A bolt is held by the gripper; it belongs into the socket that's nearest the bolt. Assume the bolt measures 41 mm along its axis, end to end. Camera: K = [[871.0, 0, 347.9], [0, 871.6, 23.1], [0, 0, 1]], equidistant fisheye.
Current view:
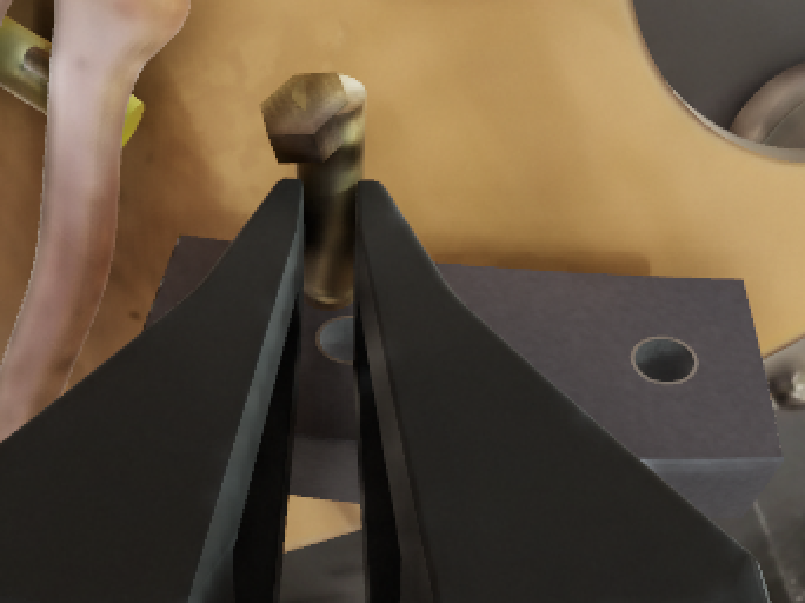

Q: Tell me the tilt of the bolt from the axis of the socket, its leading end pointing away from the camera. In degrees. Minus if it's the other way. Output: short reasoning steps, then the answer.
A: If it were straight, the bolt would be seen about 40° from end-on
It's seen about 36° from end-on
Its back end leans 40 - 36 = 4° towards the camera, so its leading end points away from the camera
Answer: 4
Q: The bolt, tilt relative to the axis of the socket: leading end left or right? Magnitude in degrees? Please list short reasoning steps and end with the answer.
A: Leading end at (328, 294)
30 mm back along its center line: (324, 153)
If it were straight, that would be at (326, 141)
The difference has a component of 1.1 px left
At about 7.9 px/mm, that's 1.1 / 7.9 = 0.1 mm
Its back end leans asin(0.1 / 30) = 0° that way
Answer: 0°
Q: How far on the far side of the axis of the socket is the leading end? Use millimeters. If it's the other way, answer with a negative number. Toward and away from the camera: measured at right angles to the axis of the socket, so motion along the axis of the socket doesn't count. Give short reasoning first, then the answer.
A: Leading end at (328, 294), socket at (351, 339)
Gap along the axis ≈ 8.7 mm
Pushed straight in, it lands at (328, 329)
Its miss has a component of 9.6 px away from the camera
Scale that way ≈ 4.96 px/mm
Offset = 9.6 / 4.96 = 1.9 mm
Answer: 1.9
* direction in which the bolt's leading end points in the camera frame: [0.00, 0.81, 0.59]
